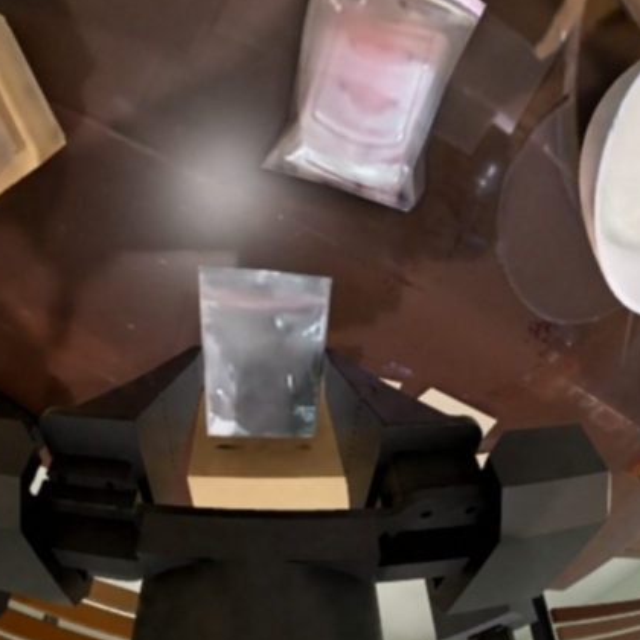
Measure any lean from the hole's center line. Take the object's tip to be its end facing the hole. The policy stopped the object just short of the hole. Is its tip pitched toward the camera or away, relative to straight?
Its tip is pitched toward the camera.

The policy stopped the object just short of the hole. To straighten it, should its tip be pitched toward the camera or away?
Its tip should be pitched away from the camera.

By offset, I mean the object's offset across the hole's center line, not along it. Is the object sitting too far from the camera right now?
No

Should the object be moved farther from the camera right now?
Yes

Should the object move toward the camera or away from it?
away
